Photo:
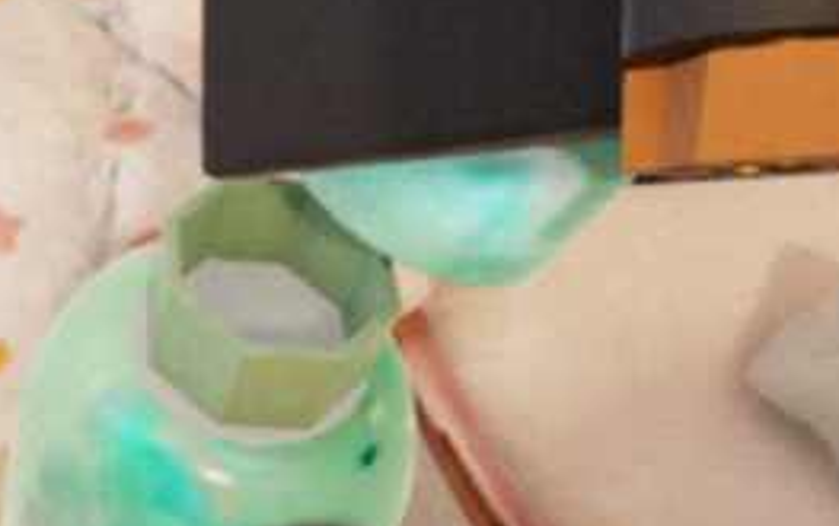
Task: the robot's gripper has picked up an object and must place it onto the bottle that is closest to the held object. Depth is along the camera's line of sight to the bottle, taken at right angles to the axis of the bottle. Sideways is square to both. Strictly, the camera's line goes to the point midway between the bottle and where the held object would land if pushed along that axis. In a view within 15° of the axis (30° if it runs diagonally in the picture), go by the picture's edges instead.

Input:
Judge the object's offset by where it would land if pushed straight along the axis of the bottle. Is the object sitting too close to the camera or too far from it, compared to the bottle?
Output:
Too far
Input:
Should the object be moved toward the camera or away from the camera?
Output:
toward the camera
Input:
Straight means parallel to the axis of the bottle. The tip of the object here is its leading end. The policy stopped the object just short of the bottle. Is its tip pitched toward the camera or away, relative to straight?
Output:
Its tip is pitched toward the camera.
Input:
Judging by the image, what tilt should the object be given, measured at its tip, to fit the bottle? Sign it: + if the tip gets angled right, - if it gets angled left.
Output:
11°
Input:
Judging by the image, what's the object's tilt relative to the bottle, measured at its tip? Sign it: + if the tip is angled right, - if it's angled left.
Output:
-11°
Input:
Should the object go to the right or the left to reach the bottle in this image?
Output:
The left
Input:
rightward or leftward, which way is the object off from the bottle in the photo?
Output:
rightward
